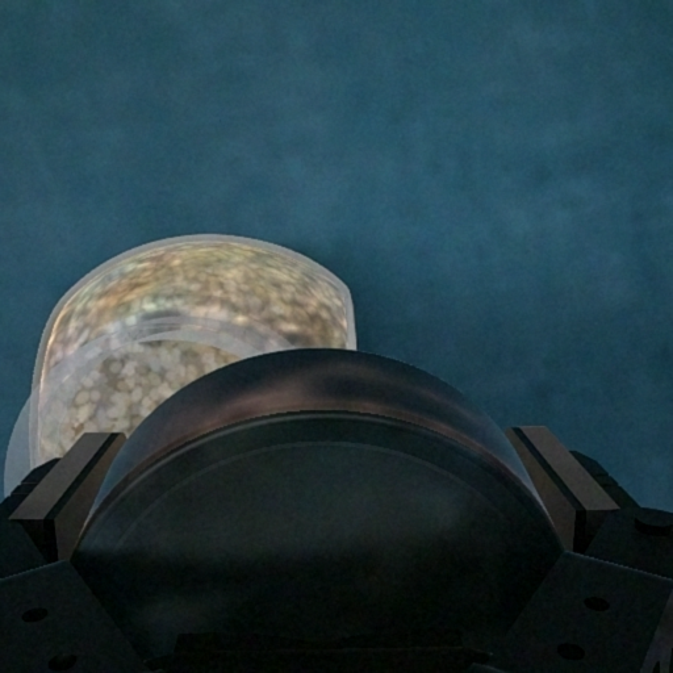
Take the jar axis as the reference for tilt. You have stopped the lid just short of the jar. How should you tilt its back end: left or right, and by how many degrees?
Left, 6°
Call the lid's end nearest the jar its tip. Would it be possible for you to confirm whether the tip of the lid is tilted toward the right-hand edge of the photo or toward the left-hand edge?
It is tilted toward the left-hand edge.
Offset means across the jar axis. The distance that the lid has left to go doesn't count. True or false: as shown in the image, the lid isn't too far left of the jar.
True
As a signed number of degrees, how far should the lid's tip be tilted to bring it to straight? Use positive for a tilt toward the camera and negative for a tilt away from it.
-13°
